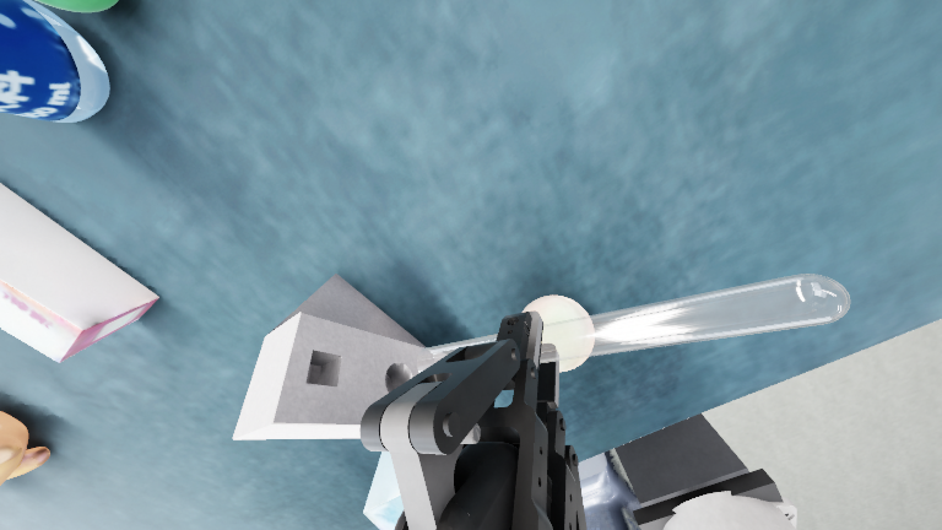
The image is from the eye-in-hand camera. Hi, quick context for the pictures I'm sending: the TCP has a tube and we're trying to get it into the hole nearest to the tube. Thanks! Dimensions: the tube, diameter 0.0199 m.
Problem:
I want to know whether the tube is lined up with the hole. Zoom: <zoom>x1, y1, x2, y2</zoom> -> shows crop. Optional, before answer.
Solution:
<zoom>330, 320, 460, 450</zoom>
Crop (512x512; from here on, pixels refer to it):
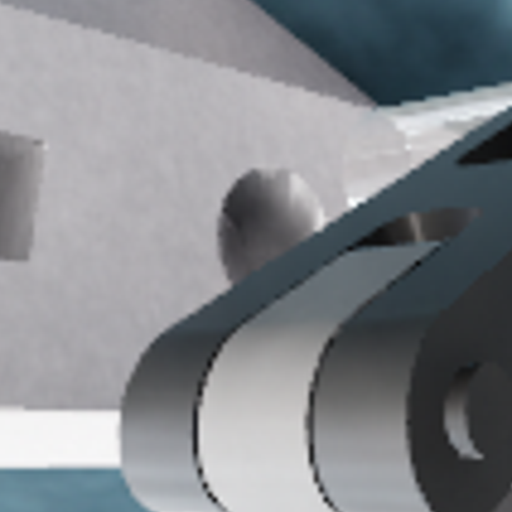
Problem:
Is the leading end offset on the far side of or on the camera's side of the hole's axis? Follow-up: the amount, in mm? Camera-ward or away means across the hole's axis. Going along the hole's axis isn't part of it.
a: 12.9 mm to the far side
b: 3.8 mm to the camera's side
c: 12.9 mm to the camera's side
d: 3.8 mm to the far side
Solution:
a
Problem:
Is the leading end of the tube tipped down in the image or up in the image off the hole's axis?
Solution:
Up
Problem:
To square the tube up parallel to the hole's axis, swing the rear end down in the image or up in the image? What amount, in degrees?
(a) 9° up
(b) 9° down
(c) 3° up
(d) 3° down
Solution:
a
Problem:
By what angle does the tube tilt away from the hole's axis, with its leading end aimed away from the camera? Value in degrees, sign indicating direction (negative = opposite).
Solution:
-3
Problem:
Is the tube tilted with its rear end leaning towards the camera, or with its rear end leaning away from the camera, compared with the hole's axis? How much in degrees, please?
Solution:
3° away
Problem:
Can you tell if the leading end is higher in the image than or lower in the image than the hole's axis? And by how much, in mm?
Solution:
4.5 mm higher
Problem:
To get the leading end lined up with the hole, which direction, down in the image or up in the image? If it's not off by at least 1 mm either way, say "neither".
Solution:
Down
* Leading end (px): [378, 170]
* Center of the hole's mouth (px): [276, 238]
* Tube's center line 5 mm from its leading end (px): [401, 166]
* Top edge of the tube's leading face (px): [367, 111]
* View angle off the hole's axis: 43°
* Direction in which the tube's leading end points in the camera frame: [-0.86, 0.28, 0.43]
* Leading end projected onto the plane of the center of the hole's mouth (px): [321, 192]
